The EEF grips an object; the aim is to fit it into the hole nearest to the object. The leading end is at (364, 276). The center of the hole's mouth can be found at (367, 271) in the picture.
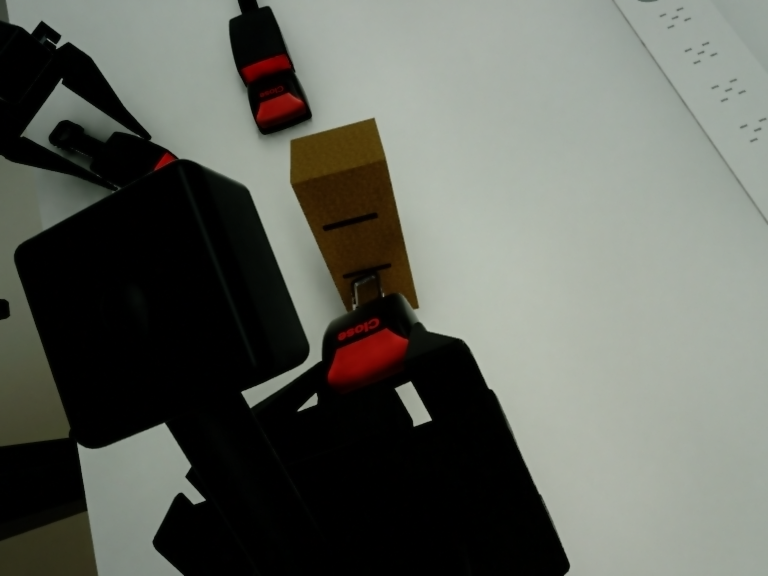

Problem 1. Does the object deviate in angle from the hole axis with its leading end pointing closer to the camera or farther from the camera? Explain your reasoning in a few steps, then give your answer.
Leading end at (364, 276)
50 mm back along its center line: (371, 327)
If it were straight, that would be at (374, 339)
The difference has a component of 10.9 px closer to the camera
At about 1.06 px/mm, that's 10.9 / 1.06 = 10.3 mm
Its back end leans asin(10.3 / 50) = 12° that way, so its leading end points farther from the camera
So: Farther
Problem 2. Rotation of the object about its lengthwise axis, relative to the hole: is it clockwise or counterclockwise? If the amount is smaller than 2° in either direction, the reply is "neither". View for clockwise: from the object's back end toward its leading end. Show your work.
Across its leading end, its midline runs from (352, 281) to (377, 270)
Matched to the hole, that would run from (351, 279) to (377, 272)
So it's rolled about 12° counterclockwise
So: Counterclockwise
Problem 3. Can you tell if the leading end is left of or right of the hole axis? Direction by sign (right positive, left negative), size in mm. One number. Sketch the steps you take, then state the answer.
Leading end at (364, 276), hole at (367, 271)
Gap along the axis ≈ 2.6 mm
Pushed straight in, it lands at (364, 273)
Its miss has a component of 3.3 px left
Scale that way ≈ 1.55 px/mm
Offset = 3.3 / 1.55 = 2.1 mm
So: -2.1
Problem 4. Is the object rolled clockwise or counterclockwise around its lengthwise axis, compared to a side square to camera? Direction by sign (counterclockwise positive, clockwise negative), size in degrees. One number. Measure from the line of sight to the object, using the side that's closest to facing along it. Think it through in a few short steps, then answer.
Across its leading end, its midline runs from (352, 281) to (377, 270)
Square to the camera, that would run from (350, 278) to (378, 274)
So it's rolled about 20° counterclockwise
So: 20
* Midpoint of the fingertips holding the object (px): (373, 352)
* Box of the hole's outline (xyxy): [342, 263, 391, 278]
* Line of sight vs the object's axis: 34°
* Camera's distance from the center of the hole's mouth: 26.7 cm
